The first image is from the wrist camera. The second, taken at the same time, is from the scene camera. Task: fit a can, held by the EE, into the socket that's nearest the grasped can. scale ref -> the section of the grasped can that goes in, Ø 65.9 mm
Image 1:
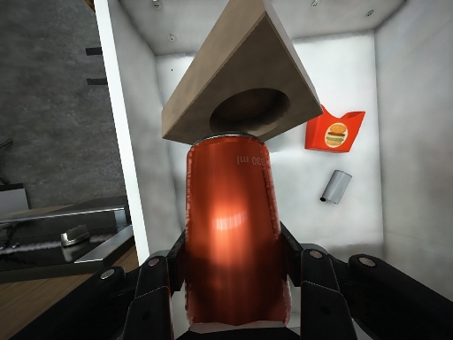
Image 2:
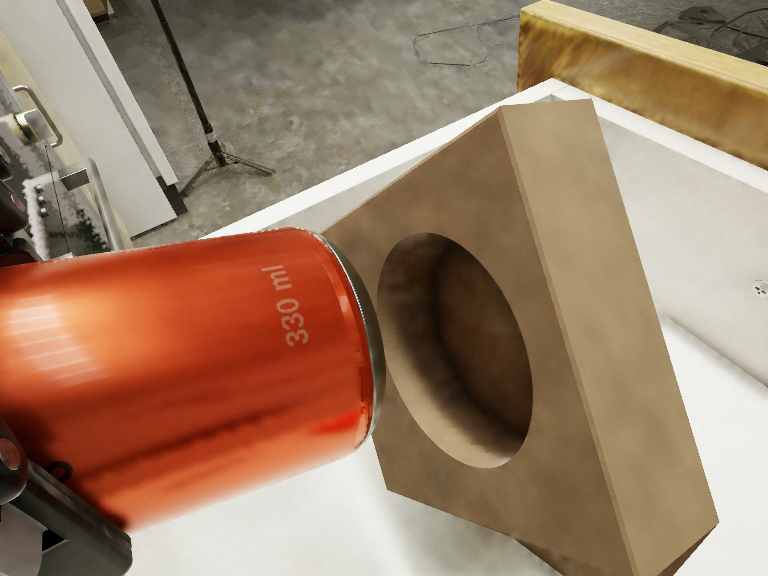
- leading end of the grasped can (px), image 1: (226, 146)
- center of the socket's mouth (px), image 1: (248, 121)
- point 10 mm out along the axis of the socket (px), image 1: (250, 131)
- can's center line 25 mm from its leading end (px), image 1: (228, 175)
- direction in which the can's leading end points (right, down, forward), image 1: [-0.07, -0.97, 0.25]
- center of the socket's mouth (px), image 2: (440, 350)
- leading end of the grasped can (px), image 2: (343, 334)
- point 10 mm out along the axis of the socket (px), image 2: (411, 361)
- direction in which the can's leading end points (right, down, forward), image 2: [0.87, -0.19, 0.45]
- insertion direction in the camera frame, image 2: [0.84, -0.23, 0.49]
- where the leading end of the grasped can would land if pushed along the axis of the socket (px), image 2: (396, 317)
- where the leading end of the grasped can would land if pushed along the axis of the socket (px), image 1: (224, 127)

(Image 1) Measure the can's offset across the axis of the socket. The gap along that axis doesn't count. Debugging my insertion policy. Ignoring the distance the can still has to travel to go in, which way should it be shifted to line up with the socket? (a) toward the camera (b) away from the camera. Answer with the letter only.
a

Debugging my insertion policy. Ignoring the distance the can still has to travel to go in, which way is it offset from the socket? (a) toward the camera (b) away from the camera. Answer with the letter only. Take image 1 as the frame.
b

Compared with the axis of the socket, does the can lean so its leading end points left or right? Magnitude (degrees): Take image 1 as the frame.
4 degrees right

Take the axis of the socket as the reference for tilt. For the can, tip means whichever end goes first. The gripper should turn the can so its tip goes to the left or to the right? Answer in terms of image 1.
So the tip goes to the left.

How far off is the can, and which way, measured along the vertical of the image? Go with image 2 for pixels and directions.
13.1 mm toward the top
